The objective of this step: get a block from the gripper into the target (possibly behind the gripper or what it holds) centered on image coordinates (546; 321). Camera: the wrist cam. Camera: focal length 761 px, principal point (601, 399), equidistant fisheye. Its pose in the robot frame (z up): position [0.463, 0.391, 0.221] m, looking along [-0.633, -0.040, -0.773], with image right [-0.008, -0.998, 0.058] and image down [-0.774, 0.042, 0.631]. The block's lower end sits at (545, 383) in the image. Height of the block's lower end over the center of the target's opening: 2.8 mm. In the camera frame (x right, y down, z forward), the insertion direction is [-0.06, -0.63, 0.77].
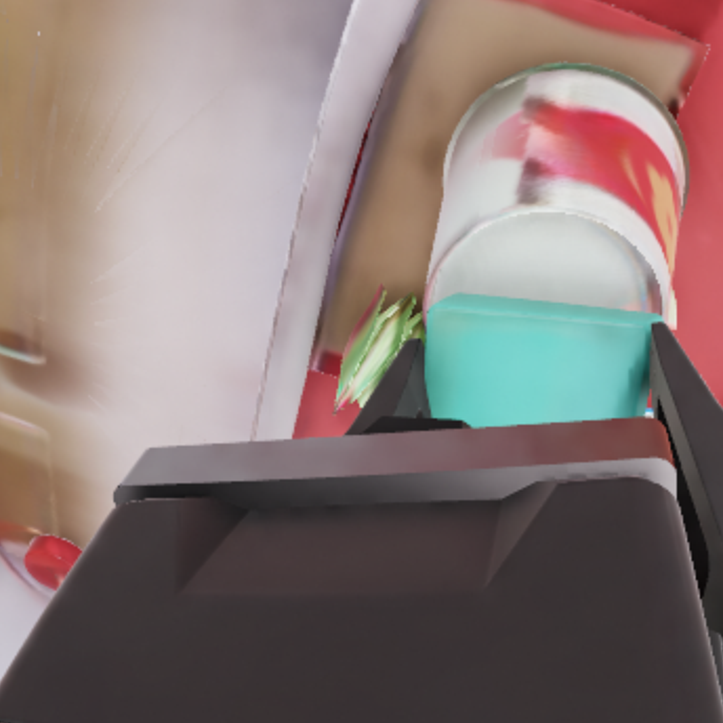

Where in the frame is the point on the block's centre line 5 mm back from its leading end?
(545, 395)

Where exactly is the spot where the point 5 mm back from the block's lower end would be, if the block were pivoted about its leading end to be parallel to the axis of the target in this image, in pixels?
(545, 397)

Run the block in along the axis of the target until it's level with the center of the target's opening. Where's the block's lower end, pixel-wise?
(545, 375)

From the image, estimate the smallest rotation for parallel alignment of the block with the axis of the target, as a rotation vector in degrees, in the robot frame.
[1, -7, 0]

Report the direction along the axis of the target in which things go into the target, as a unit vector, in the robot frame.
[0.00, 0.00, -1.00]

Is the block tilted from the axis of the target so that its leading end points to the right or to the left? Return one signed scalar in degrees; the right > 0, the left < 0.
0.9

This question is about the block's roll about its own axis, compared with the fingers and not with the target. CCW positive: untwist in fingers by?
+10.8°

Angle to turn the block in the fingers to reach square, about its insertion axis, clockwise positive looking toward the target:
-10.8°

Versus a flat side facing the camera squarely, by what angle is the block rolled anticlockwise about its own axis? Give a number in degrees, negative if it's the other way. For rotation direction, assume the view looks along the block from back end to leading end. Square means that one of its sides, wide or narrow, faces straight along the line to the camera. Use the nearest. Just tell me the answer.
-4.6

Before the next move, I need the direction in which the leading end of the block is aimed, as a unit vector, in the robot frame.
[-0.12, -0.01, -0.99]

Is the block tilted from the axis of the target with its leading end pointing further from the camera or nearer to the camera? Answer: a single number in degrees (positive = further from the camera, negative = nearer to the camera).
7.1

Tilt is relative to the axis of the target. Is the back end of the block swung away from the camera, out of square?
No

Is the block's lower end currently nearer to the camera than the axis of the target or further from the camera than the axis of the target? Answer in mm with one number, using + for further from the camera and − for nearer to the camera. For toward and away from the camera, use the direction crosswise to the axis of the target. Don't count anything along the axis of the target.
14.4

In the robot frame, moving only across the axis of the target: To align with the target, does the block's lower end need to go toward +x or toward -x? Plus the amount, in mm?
+x, 14.4 mm

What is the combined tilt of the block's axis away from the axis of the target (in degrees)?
7.2°
